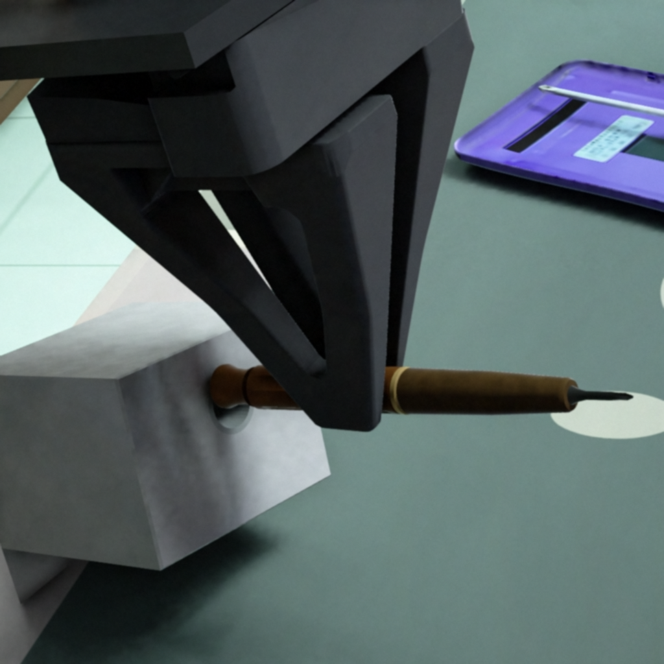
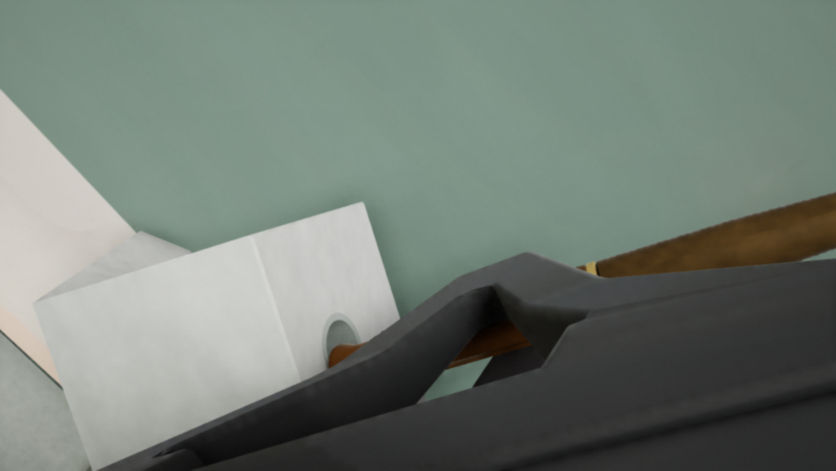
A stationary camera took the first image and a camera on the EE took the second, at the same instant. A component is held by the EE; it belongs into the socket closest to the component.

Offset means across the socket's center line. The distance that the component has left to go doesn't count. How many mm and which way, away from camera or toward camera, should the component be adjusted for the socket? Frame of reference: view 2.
3.8 mm away from the camera.

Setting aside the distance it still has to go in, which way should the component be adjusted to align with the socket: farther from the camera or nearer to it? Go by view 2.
Farther

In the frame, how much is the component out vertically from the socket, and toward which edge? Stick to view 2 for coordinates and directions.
3.9 mm, toward the bottom edge

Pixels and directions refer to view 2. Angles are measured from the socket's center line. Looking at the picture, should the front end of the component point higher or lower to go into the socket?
higher

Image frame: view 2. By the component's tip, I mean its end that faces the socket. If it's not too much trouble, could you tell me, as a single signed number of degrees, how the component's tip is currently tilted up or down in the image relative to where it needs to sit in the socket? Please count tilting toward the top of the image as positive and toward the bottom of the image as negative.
-5°
